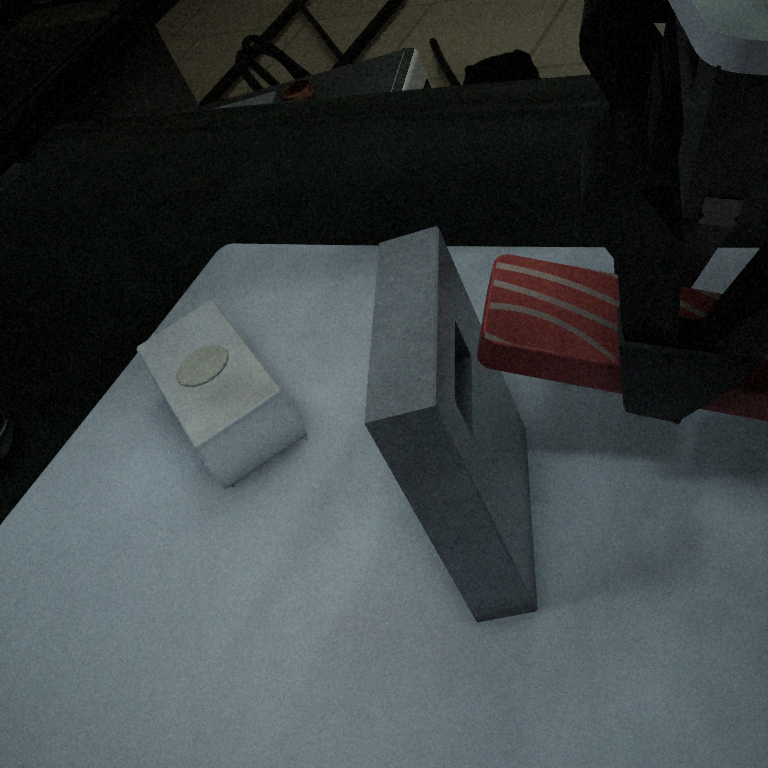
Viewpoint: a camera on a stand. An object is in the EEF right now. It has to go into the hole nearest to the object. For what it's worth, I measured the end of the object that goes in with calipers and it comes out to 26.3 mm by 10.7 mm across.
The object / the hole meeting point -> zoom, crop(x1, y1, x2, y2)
crop(320, 110, 750, 540)
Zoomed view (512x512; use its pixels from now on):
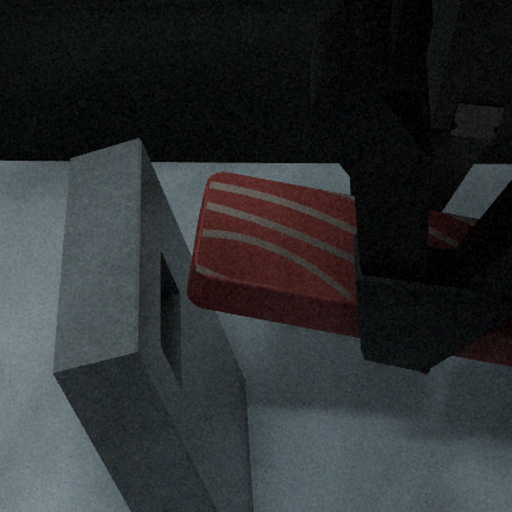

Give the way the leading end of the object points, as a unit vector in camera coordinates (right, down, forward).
[-0.98, -0.19, 0.04]

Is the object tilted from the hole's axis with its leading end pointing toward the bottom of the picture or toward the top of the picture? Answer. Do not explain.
up

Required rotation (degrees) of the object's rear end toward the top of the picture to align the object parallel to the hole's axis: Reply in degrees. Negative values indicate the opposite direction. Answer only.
25

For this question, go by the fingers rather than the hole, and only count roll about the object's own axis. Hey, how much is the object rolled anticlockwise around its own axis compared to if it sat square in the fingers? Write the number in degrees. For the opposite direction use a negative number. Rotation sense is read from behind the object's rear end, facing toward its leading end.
11

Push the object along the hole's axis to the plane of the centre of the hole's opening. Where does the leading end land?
(151, 248)

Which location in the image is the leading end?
(196, 236)

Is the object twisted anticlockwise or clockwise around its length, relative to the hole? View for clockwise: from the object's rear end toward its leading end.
anticlockwise

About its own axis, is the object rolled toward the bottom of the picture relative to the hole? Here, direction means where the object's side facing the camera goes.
yes

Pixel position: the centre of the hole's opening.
(170, 318)

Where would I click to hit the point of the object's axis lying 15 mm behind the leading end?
(272, 250)

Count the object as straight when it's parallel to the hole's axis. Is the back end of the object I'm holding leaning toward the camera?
No.

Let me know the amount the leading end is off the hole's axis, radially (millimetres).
14.3 mm
